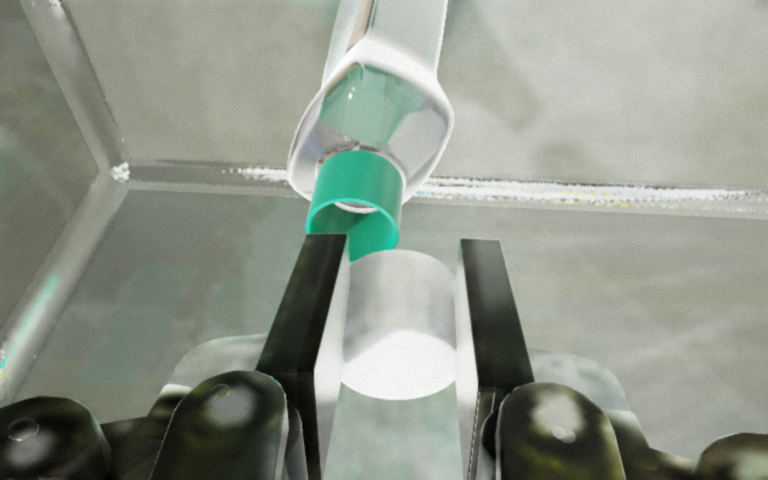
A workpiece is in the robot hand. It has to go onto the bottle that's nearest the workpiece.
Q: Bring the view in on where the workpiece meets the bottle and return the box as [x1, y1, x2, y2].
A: [250, 90, 610, 450]
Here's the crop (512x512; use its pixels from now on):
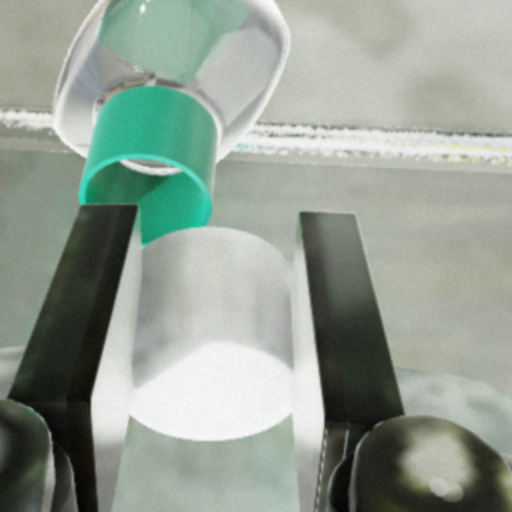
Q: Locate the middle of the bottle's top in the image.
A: (145, 203)
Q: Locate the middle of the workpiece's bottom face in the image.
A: (208, 283)
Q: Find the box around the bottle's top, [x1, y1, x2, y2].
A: [79, 154, 211, 247]
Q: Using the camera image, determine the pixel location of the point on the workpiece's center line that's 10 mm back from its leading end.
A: (209, 342)
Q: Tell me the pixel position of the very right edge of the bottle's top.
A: (212, 211)
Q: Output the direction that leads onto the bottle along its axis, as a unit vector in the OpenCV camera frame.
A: [0.08, -0.73, 0.68]
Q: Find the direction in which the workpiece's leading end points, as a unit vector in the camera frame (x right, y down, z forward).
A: [0.00, -0.71, 0.70]
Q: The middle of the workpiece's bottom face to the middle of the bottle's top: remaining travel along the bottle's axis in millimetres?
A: 14 mm
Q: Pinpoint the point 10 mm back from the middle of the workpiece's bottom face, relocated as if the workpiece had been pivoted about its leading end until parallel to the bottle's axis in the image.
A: (203, 343)
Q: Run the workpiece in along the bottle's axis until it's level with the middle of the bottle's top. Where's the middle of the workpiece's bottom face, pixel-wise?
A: (214, 213)
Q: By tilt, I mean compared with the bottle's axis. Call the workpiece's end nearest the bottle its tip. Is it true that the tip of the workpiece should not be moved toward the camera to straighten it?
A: No
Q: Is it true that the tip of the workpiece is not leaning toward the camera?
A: Yes
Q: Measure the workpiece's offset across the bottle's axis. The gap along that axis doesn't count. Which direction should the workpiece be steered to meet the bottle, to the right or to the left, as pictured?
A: It should be steered to the left.
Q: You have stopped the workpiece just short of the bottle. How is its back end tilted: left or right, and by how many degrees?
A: Right, 4.0°
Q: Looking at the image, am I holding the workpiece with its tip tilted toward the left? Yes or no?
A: Yes
